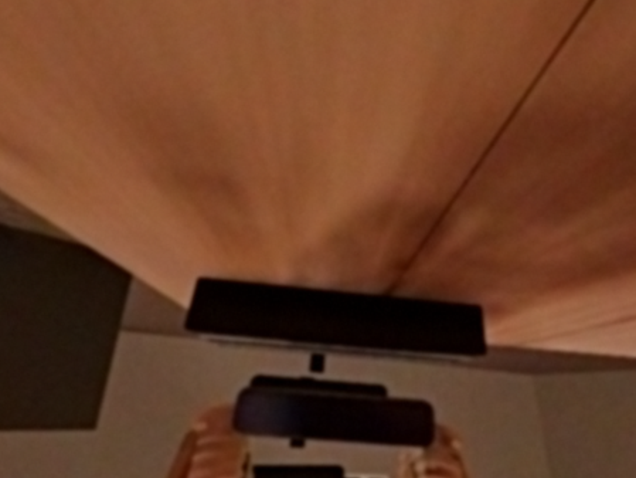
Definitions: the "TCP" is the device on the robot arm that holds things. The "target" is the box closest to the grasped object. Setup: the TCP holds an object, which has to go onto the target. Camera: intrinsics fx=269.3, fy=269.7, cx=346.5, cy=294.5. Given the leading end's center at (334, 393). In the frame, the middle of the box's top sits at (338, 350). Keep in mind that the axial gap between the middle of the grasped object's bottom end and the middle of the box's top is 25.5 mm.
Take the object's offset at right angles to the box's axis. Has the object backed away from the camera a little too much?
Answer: No
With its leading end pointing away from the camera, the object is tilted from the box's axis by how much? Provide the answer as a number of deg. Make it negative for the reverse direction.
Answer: 1
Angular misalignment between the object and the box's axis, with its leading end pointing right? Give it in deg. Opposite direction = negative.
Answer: 1
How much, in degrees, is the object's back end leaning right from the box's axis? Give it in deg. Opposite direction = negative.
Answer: -1
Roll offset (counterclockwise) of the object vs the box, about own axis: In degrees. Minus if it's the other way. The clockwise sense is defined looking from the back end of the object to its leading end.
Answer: -1
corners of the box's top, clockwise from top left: (182, 329), (488, 355), (444, 365), (218, 346)
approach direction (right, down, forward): [0.06, -0.94, 0.35]
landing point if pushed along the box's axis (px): (338, 342)
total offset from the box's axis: 30.5 mm
